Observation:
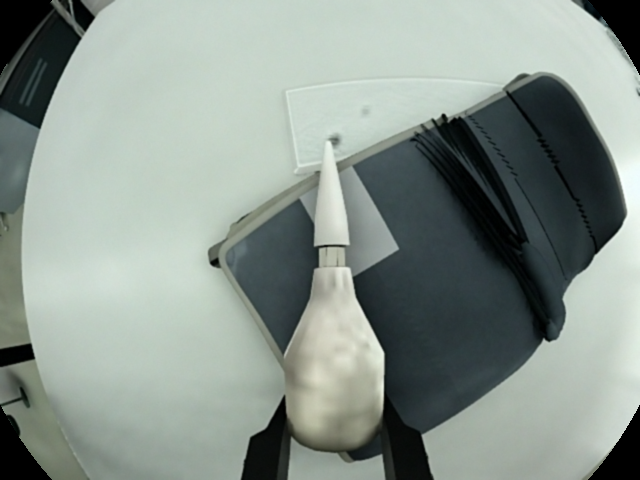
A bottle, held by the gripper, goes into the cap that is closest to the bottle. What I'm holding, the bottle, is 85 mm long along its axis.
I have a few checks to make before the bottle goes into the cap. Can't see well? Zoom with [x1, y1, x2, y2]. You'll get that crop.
[270, 220, 410, 360]
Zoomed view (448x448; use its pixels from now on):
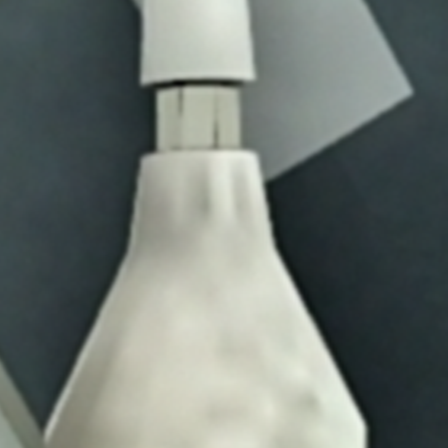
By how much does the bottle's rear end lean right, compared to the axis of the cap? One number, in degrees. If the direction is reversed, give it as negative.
0
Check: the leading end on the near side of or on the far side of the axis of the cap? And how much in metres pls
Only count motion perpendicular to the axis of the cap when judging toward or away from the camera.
Hard to tell from this view: probably between 0.0120 m to the near side and 0.0110 m to the far side. A closer look or another angle would help.
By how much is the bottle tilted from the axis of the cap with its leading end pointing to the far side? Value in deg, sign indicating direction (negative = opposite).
8
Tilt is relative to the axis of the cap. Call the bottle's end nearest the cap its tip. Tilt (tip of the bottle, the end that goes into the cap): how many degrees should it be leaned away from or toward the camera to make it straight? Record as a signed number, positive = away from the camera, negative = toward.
-8°
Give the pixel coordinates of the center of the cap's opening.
[198, 83]
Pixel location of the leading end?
[197, 94]
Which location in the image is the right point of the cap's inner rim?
[246, 82]
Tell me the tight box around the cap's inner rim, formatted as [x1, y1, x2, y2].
[150, 79, 246, 87]
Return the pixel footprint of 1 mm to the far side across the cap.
0.6
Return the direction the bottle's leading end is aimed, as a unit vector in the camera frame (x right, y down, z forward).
[-0.02, -0.97, 0.24]
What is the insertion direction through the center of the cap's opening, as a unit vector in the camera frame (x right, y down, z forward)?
[-0.03, -0.99, 0.11]
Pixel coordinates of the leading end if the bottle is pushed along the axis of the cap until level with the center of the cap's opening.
[197, 83]
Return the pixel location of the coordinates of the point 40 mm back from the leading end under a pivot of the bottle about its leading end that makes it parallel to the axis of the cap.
[205, 375]
